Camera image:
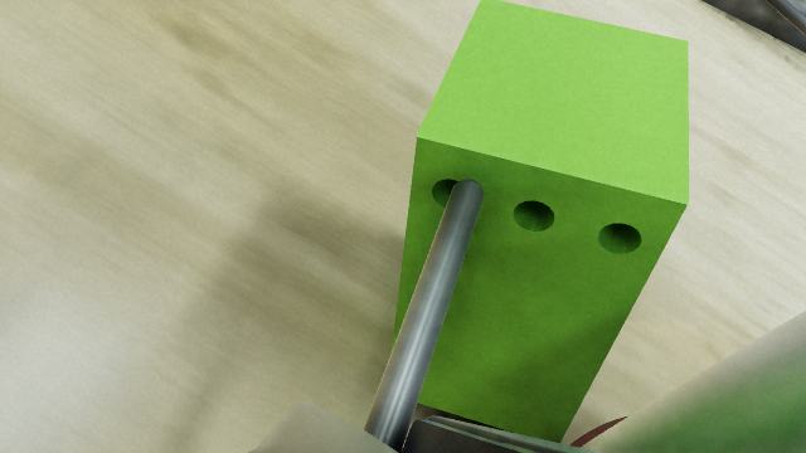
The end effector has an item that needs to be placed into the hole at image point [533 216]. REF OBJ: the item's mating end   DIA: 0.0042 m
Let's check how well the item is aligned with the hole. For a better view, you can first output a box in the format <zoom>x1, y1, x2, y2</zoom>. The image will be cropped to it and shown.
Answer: <zoom>290, 90, 620, 420</zoom>
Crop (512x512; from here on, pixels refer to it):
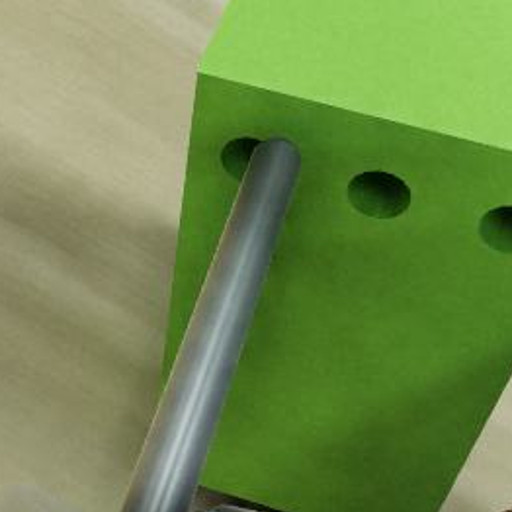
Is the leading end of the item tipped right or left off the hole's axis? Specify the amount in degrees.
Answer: 0 degrees
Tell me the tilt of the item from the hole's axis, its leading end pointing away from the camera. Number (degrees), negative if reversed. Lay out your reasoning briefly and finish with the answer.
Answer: If it were straight, the item would be seen about 42° from end-on
It's seen about 45° from end-on
Its rear end leans 45 - 42 = 3° away from the camera, so its leading end points toward the camera
Answer: -3
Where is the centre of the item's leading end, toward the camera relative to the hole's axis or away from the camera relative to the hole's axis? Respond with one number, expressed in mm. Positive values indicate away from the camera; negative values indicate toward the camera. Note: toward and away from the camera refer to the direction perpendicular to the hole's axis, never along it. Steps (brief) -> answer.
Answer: Leading end at (280, 150), hole at (378, 195)
Gap along the axis ≈ 1.1 mm
Pushed straight in, it lands at (283, 142)
Its miss has a component of 25.8 px toward the camera
Scale that way ≈ 8.62 px/mm
Offset = 25.8 / 8.62 = 3.0 mm
Answer: -3.0
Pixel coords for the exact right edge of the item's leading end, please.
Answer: (304, 157)
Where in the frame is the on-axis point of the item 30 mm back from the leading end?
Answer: (175, 452)
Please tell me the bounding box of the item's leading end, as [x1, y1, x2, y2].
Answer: [256, 131, 304, 168]
